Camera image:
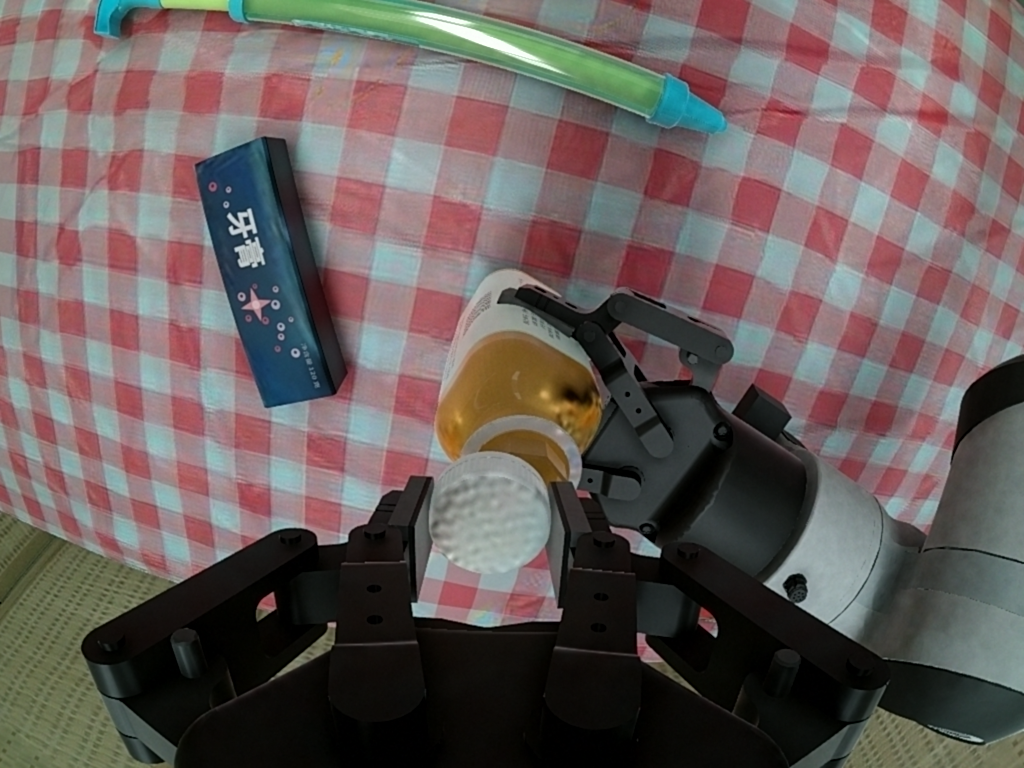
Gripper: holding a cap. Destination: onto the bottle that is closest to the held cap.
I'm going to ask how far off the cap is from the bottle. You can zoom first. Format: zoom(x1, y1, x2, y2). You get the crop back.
zoom(360, 400, 630, 670)
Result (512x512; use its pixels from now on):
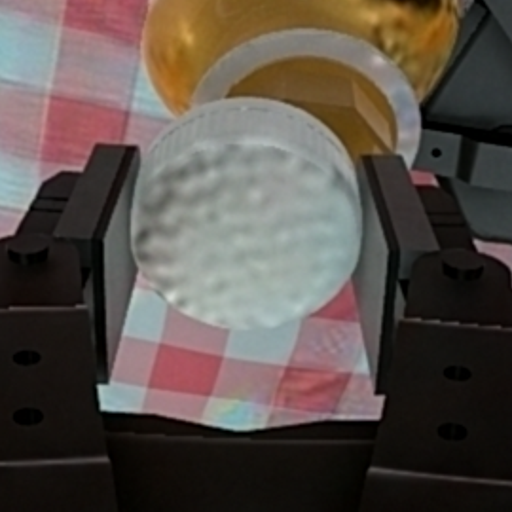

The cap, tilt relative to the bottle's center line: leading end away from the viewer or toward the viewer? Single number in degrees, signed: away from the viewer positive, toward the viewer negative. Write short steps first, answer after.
Leading end at (247, 196)
10 mm back along its center line: (246, 229)
If it were straight, that would be at (245, 236)
The difference has a component of 6.6 px toward the viewer
At about 4.99 px/mm, that's 6.6 / 4.99 = 1.3 mm
Its back end leans asin(1.3 / 10) = 7° that way, so its leading end points away from the viewer
Answer: 7

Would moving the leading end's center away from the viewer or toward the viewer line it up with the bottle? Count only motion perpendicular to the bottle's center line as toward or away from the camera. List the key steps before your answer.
Leading end at (247, 196), bottle at (305, 172)
Gap along the axis ≈ 9.7 mm
Pushed straight on, it lands at (248, 161)
Its miss has a component of 10.2 px toward the viewer
Scale that way ≈ 4.75 px/mm
Offset = 10.2 / 4.75 = 2.1 mm
Answer: Away
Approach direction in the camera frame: [-0.01, -0.42, 0.91]
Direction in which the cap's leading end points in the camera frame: [-0.02, -0.30, 0.95]
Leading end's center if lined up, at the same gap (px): (306, 207)
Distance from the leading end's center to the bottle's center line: 9.9 mm
